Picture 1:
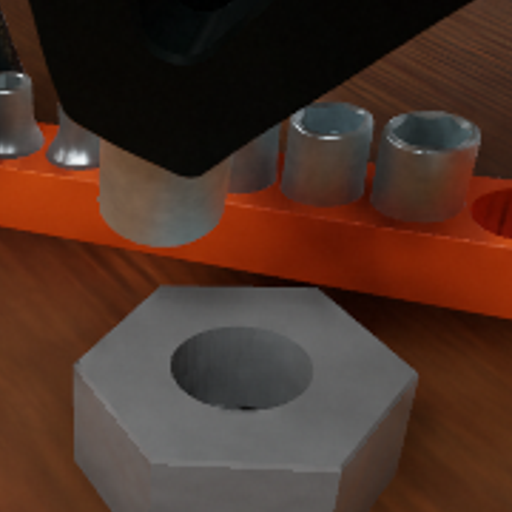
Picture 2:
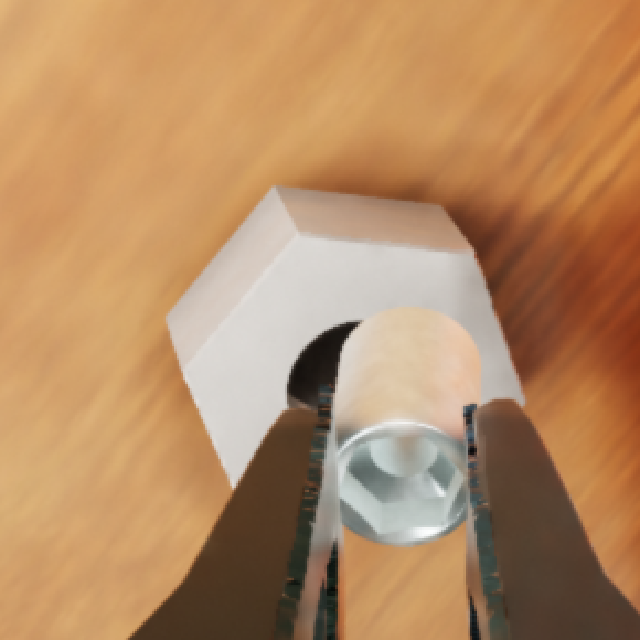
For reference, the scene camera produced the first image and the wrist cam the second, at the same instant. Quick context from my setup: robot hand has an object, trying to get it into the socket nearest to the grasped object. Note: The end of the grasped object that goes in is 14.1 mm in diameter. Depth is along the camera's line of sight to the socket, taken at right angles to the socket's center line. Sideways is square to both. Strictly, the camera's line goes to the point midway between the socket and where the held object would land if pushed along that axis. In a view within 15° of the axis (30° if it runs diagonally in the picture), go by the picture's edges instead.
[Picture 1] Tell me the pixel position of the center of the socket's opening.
(241, 366)

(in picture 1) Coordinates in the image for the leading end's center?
(160, 202)

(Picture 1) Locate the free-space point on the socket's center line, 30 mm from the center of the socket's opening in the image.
(265, 130)

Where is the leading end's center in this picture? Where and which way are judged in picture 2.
(410, 364)

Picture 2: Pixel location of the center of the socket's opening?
(359, 389)

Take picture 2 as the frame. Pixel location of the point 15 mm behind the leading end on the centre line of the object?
(405, 452)

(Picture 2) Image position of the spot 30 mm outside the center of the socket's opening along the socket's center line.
(423, 516)

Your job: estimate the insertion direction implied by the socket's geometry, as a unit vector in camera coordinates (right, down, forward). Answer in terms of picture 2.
[-0.21, -0.39, 0.89]

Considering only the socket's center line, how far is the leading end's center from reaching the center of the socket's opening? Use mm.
19.1 mm

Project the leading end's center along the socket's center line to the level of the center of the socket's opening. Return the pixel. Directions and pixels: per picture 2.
(369, 294)

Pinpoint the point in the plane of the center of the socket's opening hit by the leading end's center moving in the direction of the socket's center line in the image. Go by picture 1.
(154, 341)

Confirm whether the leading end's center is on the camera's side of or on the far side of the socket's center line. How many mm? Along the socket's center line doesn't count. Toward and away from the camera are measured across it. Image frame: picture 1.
4.3 mm to the far side

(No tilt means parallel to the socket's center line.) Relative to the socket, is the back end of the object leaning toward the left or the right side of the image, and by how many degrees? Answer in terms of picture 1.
Toward the right side, 4 degrees

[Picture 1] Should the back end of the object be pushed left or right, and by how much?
Left, 4°

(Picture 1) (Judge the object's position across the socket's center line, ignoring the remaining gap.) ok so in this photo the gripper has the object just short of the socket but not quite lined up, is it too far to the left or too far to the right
too far to the left

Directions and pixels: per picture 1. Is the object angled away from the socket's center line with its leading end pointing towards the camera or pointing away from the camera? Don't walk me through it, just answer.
Away

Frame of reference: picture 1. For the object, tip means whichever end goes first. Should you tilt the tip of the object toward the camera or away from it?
toward

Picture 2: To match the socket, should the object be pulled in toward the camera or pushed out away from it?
Pushed out

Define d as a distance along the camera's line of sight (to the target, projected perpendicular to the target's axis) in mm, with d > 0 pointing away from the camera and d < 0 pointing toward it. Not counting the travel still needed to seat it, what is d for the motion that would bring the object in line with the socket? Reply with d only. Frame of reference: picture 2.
9.4
